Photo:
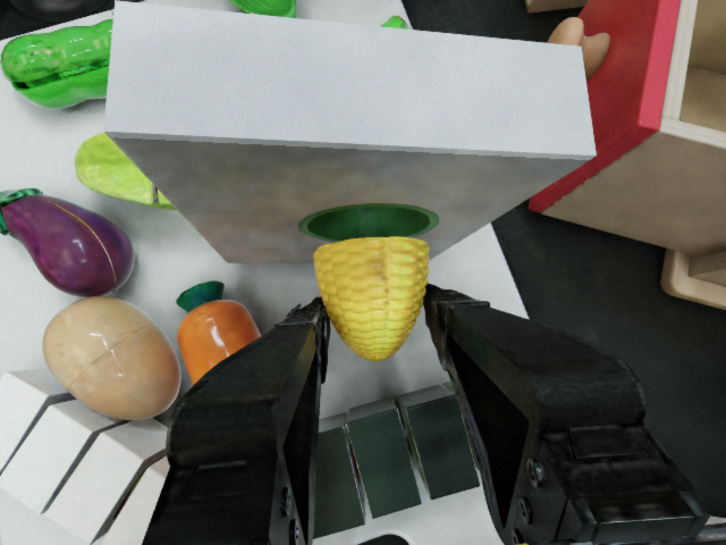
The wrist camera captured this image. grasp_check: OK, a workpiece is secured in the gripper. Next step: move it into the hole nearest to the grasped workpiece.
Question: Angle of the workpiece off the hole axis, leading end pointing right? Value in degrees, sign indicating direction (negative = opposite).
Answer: -1
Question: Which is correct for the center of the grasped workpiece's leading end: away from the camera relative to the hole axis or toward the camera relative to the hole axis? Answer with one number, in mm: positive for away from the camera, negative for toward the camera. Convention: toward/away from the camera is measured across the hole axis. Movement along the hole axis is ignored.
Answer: 5.4
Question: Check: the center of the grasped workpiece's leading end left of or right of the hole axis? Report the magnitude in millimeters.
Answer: right, 0.5 mm
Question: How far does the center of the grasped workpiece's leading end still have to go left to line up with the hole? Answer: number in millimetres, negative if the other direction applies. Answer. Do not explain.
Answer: 0.5
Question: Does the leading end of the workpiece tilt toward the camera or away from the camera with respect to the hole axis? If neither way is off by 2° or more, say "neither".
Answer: neither
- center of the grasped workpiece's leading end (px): (371, 250)
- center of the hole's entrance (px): (368, 226)
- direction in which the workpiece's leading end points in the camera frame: [-0.05, -0.98, 0.17]
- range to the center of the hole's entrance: 13.6 cm
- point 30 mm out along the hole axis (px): (371, 314)
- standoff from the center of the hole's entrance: 7.3 mm
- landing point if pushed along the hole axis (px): (370, 230)
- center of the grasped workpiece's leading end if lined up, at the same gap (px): (369, 247)
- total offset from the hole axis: 5.4 mm
